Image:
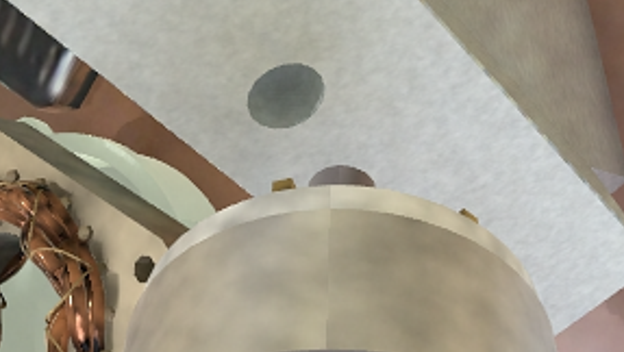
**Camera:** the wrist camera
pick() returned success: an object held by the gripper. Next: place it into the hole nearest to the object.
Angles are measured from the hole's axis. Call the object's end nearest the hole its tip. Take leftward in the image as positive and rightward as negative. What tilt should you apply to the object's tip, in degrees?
17.0°
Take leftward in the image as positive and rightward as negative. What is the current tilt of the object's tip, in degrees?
-17.0°
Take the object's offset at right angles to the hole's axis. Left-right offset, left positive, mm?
-1.5 mm
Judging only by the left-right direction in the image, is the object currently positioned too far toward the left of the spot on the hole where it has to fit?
No
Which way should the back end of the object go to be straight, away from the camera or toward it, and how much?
Away from the camera, 6.2 degrees.
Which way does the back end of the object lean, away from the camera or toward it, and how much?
Toward the camera, 6.2 degrees.
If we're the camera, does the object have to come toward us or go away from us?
away from us
